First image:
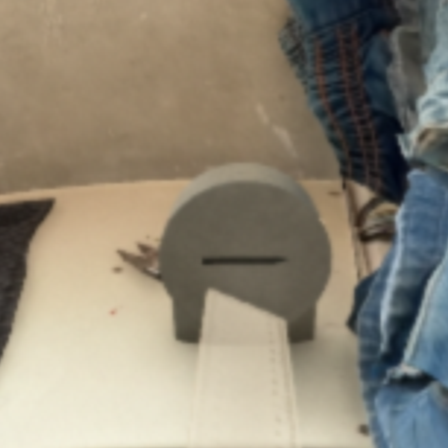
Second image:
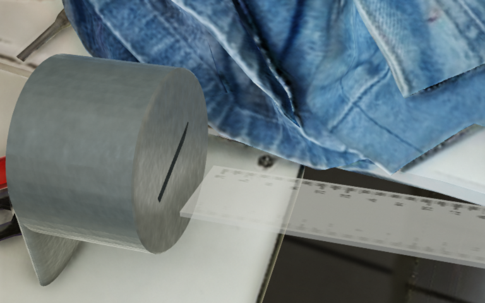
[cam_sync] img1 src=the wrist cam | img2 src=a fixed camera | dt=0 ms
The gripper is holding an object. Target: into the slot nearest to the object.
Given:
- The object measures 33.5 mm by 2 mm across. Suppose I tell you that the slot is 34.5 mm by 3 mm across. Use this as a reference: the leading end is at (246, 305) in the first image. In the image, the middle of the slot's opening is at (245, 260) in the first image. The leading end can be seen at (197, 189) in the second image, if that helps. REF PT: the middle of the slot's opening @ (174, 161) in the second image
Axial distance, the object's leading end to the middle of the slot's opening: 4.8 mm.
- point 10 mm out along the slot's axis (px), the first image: (245, 267)
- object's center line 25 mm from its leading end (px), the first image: (246, 324)
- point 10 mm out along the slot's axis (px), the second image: (199, 165)
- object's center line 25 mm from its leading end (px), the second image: (259, 199)
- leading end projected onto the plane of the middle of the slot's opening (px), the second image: (186, 188)
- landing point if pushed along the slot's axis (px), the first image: (246, 302)
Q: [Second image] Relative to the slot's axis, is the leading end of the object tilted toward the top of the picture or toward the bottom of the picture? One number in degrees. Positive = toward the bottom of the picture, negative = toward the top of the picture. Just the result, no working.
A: 0
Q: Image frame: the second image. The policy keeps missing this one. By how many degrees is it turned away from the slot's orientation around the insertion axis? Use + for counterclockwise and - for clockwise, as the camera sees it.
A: -25°
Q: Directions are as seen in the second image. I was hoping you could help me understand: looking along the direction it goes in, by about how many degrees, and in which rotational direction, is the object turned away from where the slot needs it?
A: 25° clockwise
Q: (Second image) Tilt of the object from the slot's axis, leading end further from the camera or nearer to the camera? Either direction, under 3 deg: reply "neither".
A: neither
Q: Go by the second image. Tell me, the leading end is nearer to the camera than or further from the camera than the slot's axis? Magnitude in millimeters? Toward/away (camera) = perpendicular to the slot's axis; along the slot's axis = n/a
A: 16.2 mm further
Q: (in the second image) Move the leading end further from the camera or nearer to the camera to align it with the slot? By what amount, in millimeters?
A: 16.2 mm nearer
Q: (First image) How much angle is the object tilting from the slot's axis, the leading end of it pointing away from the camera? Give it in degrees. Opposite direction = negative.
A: 1
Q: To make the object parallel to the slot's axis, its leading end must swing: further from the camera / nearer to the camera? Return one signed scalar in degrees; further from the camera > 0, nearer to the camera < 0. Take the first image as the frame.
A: -1
